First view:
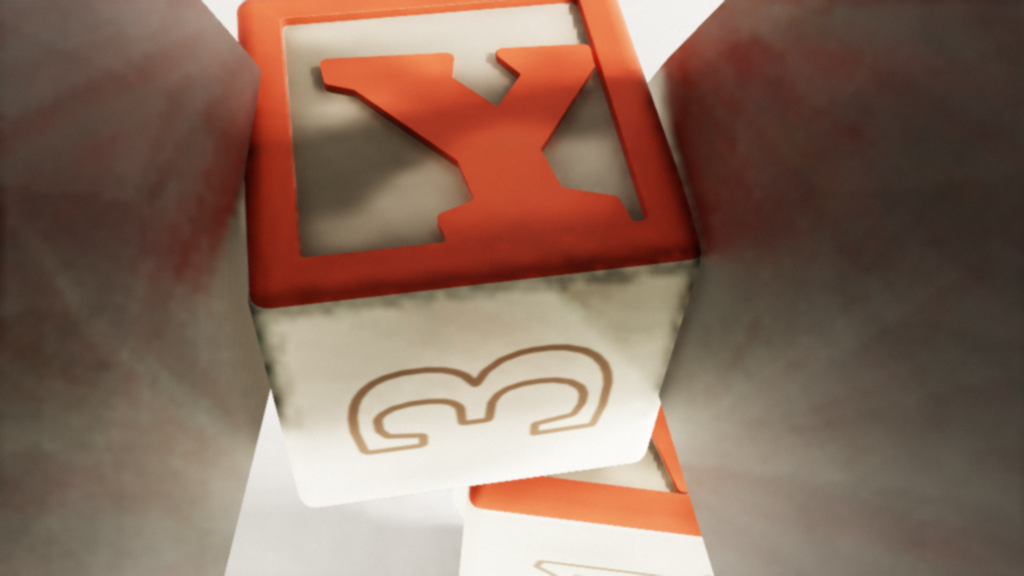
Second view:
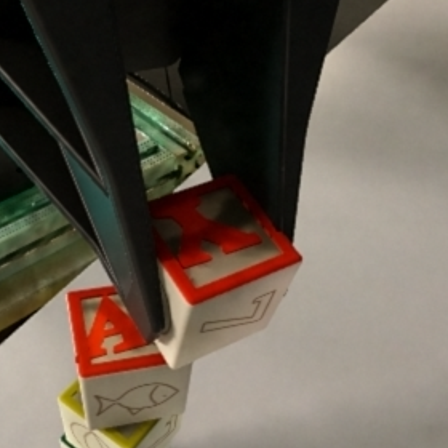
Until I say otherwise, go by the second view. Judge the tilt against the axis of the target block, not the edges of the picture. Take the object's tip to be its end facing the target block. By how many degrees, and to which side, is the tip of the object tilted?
4° to the left

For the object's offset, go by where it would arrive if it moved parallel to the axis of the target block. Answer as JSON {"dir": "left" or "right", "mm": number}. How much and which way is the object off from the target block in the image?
{"dir": "right", "mm": 18}

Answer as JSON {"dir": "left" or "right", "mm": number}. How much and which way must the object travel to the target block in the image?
{"dir": "left", "mm": 18}

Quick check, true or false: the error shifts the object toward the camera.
False

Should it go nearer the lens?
Yes

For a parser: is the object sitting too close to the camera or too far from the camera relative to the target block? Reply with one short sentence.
It is too far from the camera.

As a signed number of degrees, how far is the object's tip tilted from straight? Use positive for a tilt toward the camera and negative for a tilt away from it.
-6°

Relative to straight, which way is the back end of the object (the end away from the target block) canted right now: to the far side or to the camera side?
Camera side

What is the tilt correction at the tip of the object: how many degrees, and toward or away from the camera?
6° toward the camera

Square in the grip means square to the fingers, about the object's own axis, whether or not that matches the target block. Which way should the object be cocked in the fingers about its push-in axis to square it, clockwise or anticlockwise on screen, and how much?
clockwise, 7°

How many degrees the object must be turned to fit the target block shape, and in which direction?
16° clockwise

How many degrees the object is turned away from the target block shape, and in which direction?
16° counterclockwise
